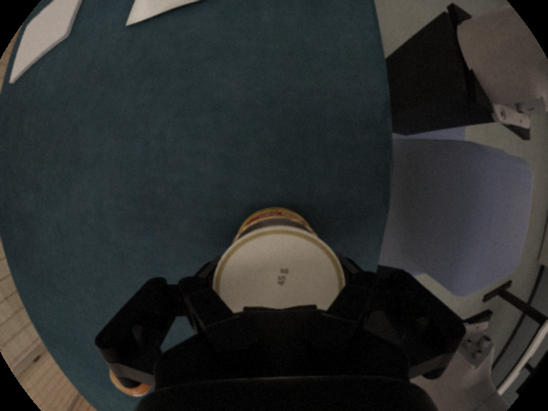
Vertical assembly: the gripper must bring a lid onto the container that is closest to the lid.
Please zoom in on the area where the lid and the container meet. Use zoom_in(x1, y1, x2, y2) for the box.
zoom_in(160, 160, 380, 380)
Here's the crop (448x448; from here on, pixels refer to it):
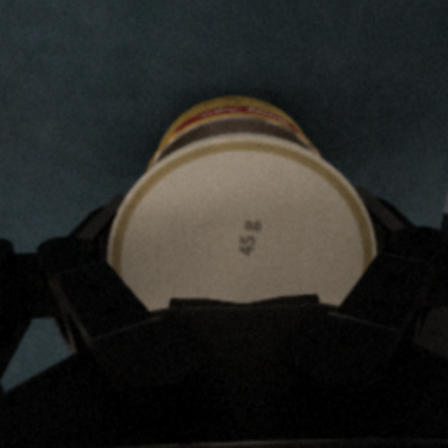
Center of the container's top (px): [237, 210]
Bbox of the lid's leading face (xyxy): [114, 133, 367, 365]
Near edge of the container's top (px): [228, 113]
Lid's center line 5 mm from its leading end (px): [242, 267]
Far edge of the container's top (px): [244, 290]
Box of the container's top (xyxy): [138, 114, 334, 289]
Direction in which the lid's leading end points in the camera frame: [0.00, 0.02, 1.00]
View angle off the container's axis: 26°
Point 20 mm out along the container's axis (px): [240, 237]
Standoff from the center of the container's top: 34.2 mm
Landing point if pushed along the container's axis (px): [237, 211]
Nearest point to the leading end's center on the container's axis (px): [242, 260]

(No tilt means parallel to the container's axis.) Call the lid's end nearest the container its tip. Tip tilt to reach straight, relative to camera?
11° toward the camera.

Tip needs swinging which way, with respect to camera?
Toward the camera.
